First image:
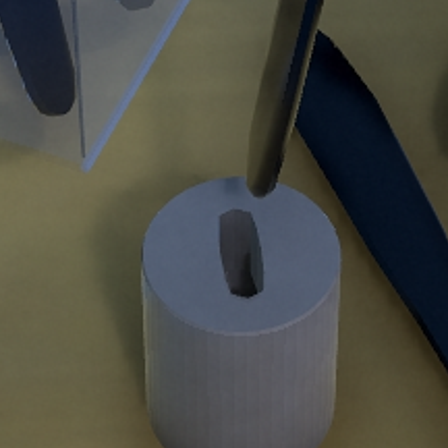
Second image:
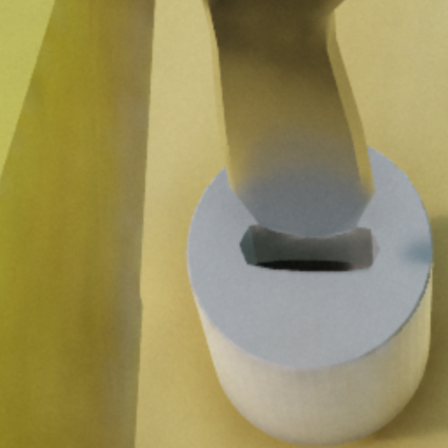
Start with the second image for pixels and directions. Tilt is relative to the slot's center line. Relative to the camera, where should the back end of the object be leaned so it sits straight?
Away from the camera
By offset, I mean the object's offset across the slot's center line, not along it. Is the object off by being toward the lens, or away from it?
Toward the lens, 2.1 mm.
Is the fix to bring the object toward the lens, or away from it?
Away from the lens, 2.1 mm.
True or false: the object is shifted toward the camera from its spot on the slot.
True
